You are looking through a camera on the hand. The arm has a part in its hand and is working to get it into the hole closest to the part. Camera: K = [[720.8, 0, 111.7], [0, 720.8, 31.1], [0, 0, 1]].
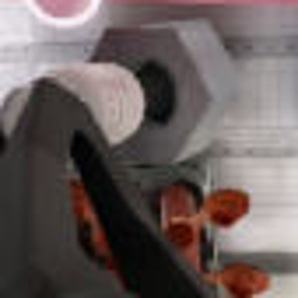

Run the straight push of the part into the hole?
Not yet. Swing the part's rear end 4 deg closer to the camera, pivoting on its leading end. Shift the part 4 mm closer to the camera. Then slide it straight in.
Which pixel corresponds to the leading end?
[110, 102]
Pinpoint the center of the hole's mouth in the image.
[138, 95]
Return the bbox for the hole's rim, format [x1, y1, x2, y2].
[102, 55, 176, 134]
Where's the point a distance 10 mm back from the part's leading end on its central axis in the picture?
[93, 105]
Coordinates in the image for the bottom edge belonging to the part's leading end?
[118, 140]
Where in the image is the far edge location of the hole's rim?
[103, 101]
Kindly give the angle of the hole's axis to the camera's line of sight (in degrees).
21 deg
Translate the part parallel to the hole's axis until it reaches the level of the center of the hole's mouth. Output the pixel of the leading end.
[127, 98]
